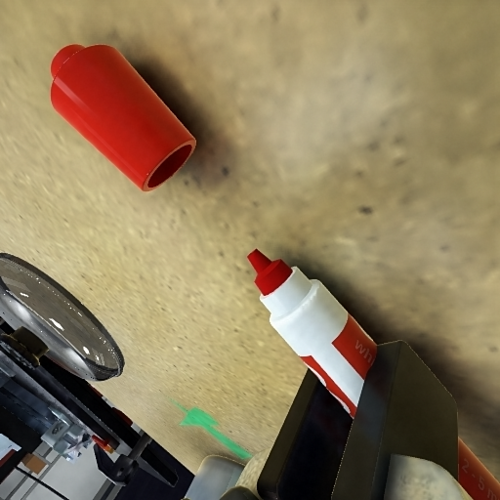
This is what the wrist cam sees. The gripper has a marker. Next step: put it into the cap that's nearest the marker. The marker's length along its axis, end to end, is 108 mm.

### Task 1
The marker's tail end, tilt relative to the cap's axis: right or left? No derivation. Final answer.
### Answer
Left
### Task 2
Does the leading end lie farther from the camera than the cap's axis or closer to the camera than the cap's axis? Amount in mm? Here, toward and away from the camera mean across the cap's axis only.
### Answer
3 mm farther
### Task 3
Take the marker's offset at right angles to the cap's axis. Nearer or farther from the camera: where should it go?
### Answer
nearer
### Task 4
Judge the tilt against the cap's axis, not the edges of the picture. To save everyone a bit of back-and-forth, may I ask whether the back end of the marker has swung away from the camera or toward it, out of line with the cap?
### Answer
Toward
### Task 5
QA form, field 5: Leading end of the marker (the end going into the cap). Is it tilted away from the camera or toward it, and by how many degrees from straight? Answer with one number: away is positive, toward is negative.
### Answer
6.0°
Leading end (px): [251, 252]
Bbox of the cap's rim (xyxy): [147, 144, 191, 187]
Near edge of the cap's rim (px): [164, 160]
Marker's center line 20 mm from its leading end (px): [303, 312]
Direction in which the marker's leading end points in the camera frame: [-0.66, -0.75, -0.05]
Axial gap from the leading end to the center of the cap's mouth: 27 mm
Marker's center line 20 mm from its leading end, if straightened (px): [304, 307]
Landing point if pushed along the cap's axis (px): [171, 170]
